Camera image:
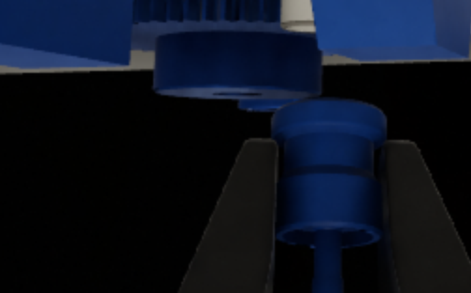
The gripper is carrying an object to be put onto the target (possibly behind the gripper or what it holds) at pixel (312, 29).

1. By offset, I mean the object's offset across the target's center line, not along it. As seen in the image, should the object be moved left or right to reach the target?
Left

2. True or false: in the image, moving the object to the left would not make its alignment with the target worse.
True

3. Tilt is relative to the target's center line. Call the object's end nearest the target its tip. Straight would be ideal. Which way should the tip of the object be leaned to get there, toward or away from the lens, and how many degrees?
Toward the lens, 15°

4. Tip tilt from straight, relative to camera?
15° away from the camera.
